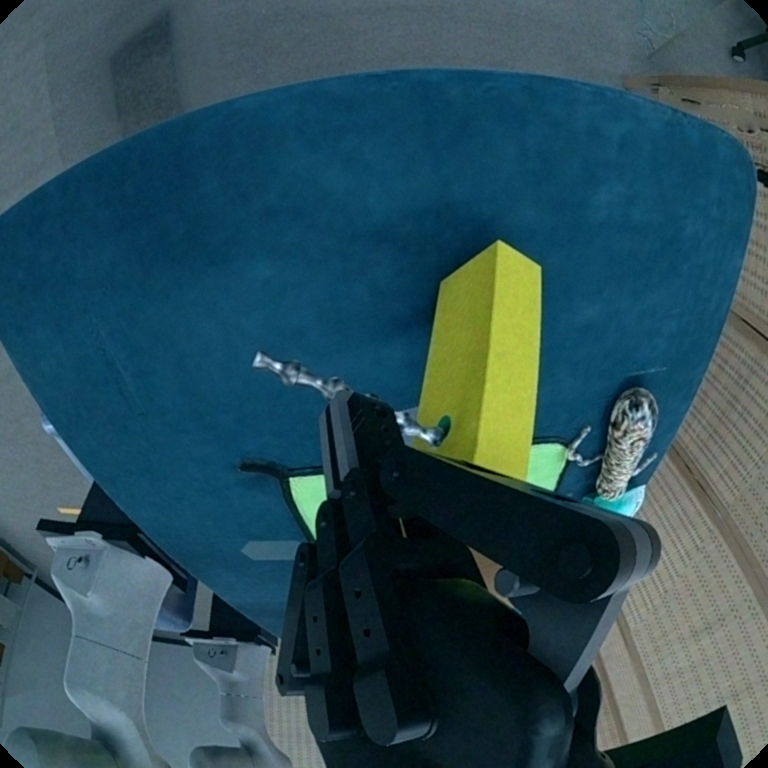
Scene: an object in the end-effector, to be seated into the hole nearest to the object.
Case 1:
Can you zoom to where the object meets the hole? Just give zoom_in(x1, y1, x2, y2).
zoom_in(380, 390, 490, 500)
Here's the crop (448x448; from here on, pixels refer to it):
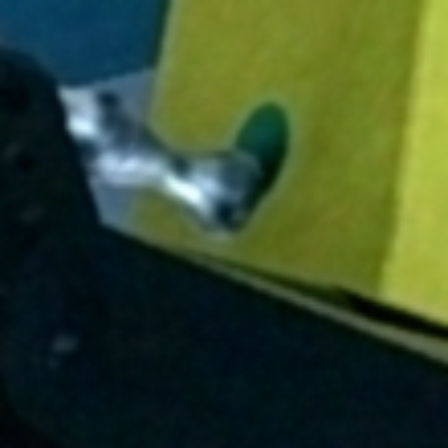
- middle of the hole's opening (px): [258, 153]
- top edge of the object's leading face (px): [251, 155]
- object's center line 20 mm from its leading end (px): [84, 134]
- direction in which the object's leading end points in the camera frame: [0.83, 0.39, 0.40]
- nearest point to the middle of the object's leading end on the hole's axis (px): [206, 138]
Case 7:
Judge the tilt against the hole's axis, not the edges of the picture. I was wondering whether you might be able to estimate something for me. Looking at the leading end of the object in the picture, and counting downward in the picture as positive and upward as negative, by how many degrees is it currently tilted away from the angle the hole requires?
+6.0°
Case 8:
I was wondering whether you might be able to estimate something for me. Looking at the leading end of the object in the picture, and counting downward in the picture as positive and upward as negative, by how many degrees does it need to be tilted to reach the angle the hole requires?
-6.0°
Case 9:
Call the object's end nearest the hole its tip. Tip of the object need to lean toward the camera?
Yes
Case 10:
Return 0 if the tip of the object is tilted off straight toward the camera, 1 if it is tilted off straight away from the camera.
1
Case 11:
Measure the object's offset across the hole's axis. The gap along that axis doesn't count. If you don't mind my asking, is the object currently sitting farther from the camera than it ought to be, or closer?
closer
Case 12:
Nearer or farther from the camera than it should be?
nearer
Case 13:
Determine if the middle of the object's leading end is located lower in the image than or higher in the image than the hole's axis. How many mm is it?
lower, 5 mm
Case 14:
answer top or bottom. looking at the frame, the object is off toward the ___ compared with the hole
bottom
